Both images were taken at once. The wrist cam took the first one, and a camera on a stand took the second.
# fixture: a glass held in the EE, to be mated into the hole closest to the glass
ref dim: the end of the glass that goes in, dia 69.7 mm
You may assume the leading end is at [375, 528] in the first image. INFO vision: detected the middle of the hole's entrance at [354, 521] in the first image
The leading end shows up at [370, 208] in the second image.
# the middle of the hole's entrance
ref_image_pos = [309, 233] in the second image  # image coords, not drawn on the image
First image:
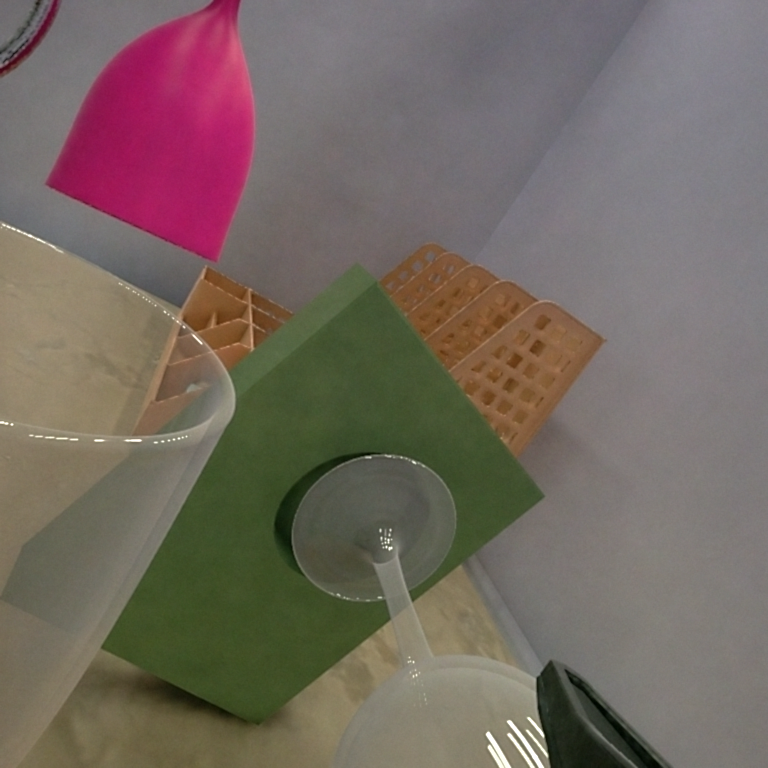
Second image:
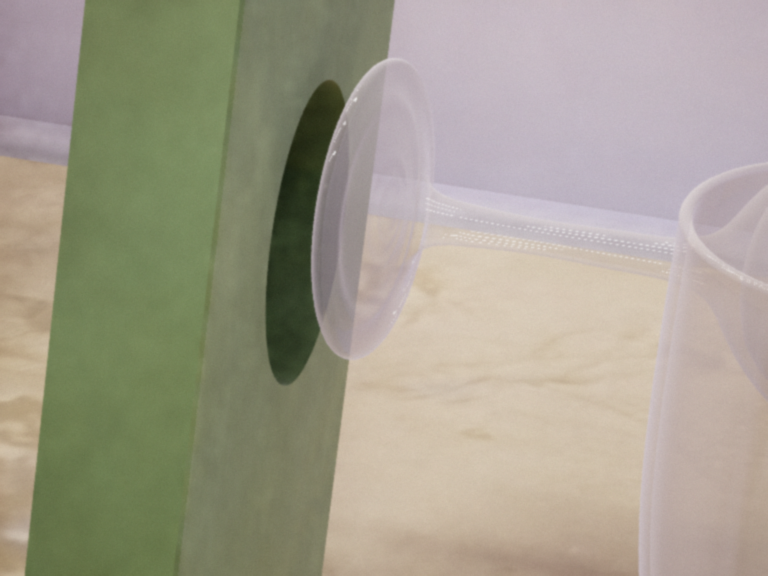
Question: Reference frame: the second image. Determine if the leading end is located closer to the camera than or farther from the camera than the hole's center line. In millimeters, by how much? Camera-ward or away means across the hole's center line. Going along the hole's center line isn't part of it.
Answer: closer, 1.8 mm
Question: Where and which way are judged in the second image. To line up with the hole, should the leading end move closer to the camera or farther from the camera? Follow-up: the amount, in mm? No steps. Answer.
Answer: farther, 1.8 mm
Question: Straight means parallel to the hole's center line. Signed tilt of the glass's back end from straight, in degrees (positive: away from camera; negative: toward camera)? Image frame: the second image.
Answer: -9°
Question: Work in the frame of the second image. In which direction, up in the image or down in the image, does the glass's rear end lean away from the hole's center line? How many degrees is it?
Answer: down, 1°
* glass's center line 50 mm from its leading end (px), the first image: [402, 611]
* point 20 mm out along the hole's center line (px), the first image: [366, 551]
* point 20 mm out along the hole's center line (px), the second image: [393, 246]
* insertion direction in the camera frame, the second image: [-0.97, -0.15, 0.19]
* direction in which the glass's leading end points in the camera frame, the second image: [-0.93, -0.17, 0.33]
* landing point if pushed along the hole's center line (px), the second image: [312, 200]
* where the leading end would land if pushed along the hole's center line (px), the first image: [367, 509]
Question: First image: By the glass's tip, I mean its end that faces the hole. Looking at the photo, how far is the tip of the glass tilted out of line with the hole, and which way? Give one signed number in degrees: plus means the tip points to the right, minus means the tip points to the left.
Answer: 3°
